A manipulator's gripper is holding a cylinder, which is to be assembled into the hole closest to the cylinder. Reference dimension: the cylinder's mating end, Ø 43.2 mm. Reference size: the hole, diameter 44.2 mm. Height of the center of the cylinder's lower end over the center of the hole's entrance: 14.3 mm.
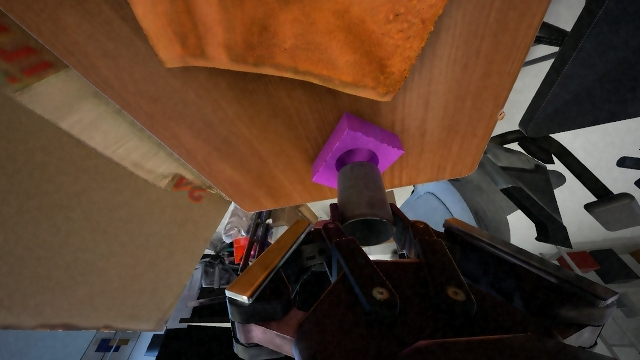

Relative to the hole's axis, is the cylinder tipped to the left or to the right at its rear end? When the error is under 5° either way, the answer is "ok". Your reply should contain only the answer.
ok

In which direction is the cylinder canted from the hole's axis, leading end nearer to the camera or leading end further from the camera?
Further

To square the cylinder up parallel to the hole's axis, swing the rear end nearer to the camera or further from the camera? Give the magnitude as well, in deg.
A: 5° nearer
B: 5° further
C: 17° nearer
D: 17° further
B

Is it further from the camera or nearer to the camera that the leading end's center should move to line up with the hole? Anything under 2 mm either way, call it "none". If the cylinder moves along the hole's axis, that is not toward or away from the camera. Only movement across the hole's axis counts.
Nearer

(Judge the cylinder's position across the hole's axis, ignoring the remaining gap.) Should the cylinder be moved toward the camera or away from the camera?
toward the camera

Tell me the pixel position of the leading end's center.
[358, 177]

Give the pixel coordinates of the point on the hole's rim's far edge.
[358, 178]

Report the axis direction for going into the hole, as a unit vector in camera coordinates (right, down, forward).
[0.01, -0.77, 0.64]

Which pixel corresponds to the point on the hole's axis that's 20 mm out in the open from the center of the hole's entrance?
[359, 179]

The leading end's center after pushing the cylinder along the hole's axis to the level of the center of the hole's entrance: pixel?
[357, 167]

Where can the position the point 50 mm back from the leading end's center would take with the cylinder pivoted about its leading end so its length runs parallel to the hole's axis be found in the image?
[365, 223]
